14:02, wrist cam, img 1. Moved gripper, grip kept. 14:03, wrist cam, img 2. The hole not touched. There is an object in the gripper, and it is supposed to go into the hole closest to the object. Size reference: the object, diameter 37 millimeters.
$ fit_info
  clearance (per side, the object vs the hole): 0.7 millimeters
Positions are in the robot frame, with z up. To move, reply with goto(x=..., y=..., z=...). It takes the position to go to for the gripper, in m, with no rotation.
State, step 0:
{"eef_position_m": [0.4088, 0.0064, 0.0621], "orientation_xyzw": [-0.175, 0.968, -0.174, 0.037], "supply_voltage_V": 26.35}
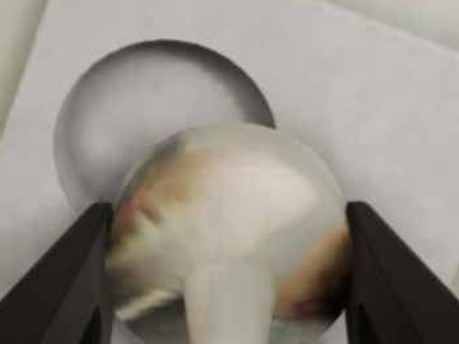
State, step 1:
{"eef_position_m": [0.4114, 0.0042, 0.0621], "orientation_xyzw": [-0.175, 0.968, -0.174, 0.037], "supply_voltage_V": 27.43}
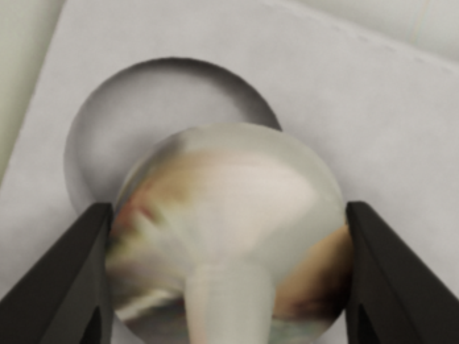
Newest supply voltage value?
27.43 V

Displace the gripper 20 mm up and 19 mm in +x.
goto(x=0.4304, y=0.0042, z=0.0821)
